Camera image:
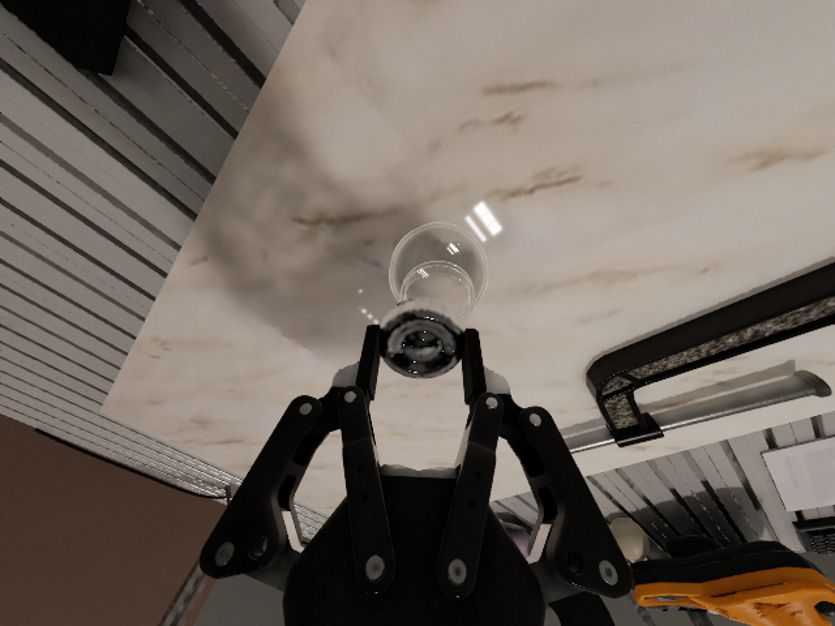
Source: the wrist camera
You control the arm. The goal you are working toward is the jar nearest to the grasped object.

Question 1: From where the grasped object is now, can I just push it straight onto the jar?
No. Tilt the grasped object's rear end 4° left and 2° to the far side, pivoting on its leading end. Move the grasped object 8 mm right and 15 mm to the near side. Then guide it straight on.
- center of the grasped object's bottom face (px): [421, 334]
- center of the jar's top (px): [436, 305]
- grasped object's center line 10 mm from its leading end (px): [421, 344]
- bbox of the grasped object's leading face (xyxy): [379, 296, 463, 365]
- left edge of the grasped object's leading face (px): [379, 332]
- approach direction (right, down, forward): [0.08, -0.54, 0.84]
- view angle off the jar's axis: 31°
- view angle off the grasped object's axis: 35°
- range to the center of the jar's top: 15.8 cm
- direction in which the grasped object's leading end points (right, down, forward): [0.01, -0.51, 0.86]
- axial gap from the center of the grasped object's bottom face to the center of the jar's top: 11 mm
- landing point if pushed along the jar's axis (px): [422, 324]
